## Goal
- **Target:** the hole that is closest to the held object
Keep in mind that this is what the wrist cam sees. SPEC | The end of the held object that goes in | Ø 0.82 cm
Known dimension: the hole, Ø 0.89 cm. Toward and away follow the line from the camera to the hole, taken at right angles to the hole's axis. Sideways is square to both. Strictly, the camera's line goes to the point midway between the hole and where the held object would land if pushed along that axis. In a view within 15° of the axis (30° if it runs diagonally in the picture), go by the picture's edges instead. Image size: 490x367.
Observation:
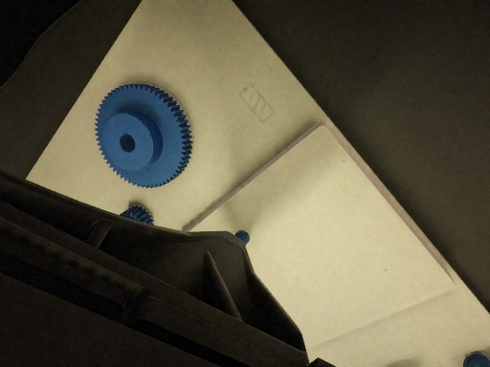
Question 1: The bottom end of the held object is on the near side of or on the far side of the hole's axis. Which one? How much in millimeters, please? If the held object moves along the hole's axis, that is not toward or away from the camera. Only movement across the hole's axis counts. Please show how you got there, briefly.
Leading end at [241, 238], hole at [242, 237]
Gap along the axis ≈ 1.7 mm
Pushed straight in, it lands at [242, 236]
Its miss has a component of 0.6 px to the near side
Scale that way ≈ 1.43 px/mm
Offset = 0.6 / 1.43 = 0.4 mm
Answer: Near side, 0.4 mm
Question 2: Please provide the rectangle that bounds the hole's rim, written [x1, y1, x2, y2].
[235, 230, 249, 244]
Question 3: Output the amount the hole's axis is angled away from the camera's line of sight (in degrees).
34°
